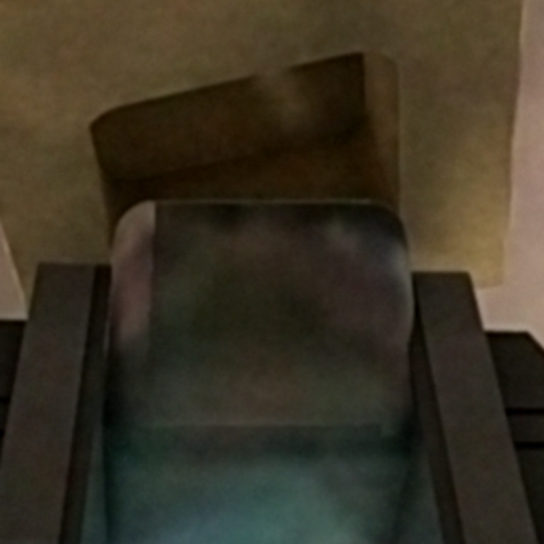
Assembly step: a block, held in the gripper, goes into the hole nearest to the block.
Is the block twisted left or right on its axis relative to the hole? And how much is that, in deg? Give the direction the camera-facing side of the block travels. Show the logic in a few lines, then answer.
Across its leading end, its midline runs from (120,269) to (383,279)
Matched to the hole, that would run from (122,280) to (384,268)
So it's rolled about 8° right
=> right, 8°

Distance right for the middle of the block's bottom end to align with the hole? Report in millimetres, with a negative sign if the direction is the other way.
1.5

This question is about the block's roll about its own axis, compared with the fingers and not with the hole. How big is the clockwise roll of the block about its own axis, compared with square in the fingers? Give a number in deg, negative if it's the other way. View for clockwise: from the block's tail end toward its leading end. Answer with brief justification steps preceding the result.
Across its leading end, its midline runs from (120,269) to (383,279)
Square in the fingers, that would run from (120,271) to (384,277)
So it's rolled about 1° clockwise
=> 1

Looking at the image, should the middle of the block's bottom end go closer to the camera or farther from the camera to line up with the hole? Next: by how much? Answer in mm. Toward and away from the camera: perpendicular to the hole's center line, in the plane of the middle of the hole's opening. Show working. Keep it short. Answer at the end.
Leading end at (252,274), hole at (249,183)
Gap along the axis ≈ 4.6 mm
Pushed straight in, it lands at (244,235)
Its miss has a component of 50.0 px farther from the camera
Scale that way ≈ 6.57 px/mm
Offset = 50.0 / 6.57 = 7.6 mm
=> closer, 7.6 mm

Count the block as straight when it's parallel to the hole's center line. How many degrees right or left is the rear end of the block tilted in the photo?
10° left.

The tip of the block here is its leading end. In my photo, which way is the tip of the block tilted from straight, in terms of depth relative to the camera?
Away from the camera

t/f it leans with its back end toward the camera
true
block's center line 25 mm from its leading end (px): (253,515)
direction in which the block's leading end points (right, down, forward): [0.01, -0.76, 0.65]
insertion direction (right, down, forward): [-0.16, -0.76, 0.64]
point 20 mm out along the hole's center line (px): (290,366)
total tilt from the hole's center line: 10°
